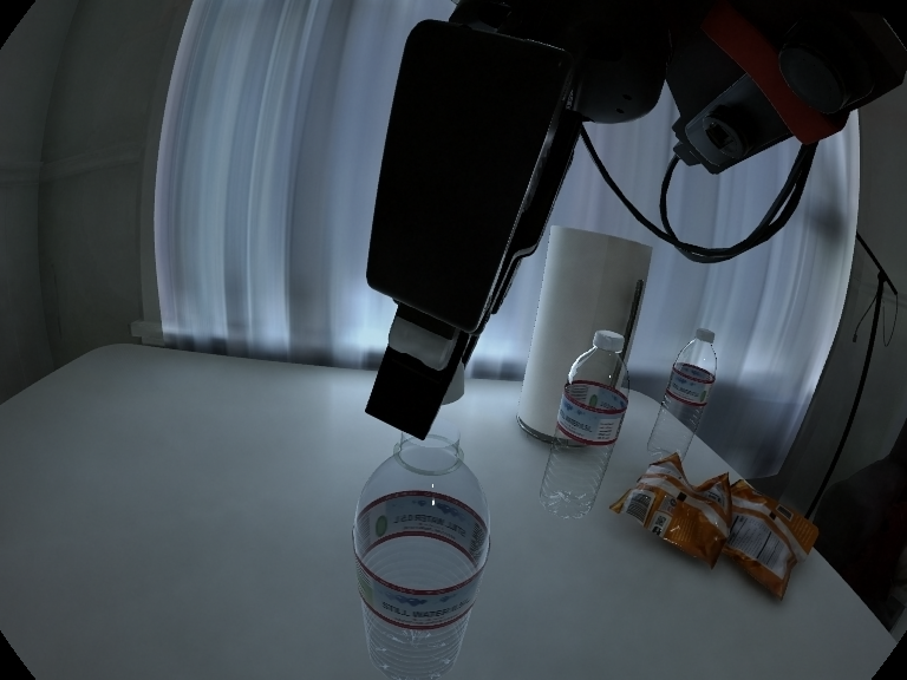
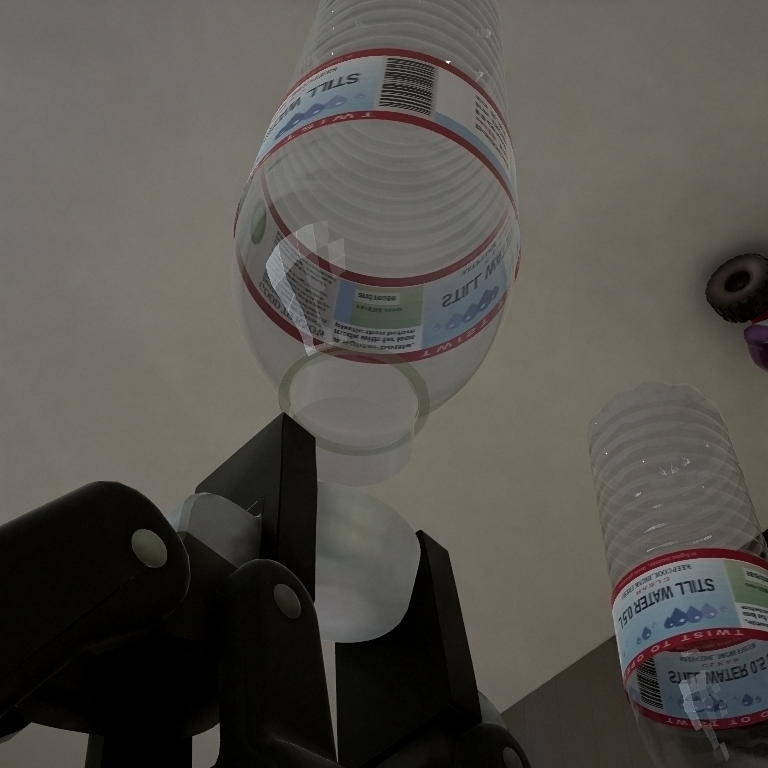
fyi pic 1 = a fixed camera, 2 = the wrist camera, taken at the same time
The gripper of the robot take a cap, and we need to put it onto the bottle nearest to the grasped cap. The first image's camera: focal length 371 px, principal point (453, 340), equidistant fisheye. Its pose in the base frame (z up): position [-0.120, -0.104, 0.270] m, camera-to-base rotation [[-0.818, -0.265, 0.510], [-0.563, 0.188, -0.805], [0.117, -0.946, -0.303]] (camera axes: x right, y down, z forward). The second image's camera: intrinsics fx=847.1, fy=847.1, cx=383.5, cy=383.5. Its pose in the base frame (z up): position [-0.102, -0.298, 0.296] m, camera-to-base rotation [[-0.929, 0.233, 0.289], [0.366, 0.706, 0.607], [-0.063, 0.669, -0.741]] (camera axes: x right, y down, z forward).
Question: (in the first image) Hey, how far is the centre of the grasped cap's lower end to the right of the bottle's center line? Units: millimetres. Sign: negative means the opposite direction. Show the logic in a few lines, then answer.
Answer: Leading end at (424, 392), bottle at (431, 431)
Gap along the axis ≈ 17.0 mm
Pushed straight on, it lands at (420, 432)
Its miss has a component of 10.2 px to the left
Scale that way ≈ 2.65 px/mm
Offset = 10.2 / 2.65 = 3.8 mm
So: -3.8
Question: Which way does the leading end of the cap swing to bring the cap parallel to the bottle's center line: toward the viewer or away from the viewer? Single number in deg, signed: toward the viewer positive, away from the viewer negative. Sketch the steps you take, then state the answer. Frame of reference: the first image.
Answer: If it were straight, the cap would be seen about 64° from end-on
It's seen about 69° from end-on
Its rear end leans 69 - 64 = 5° away from the viewer, so its leading end points toward the viewer
So: -5
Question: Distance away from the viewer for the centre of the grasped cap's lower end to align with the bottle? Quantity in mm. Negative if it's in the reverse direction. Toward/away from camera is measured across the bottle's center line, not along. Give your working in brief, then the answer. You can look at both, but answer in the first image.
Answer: The first image: leading end at (424, 392), bottle at (431, 431)
The second image: leading end at (334, 536), bottle at (348, 444)
Let g be the gap along the axis, d the offset away from the first image's camera, and s the offset to the right in the first image
s ≈ -3.9 mm
In the first image it looks 13.5 mm out along the axis: 0.85 g + 0.53 d + 0.01 s = 13.5
In the second image it looks -0.3 mm across the axis (right is positive): -0.89 d + 0.45 s = -0.3
Solving: g = 16.9 mm, d = -1.6 mm
So: 1.6
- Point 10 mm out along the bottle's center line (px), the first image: (433, 408)
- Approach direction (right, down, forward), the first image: [-0.12, 0.95, 0.30]
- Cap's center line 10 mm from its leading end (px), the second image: (319, 589)
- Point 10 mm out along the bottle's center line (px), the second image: (343, 487)
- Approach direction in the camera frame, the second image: [0.06, -0.67, 0.74]
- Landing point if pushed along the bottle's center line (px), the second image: (344, 459)
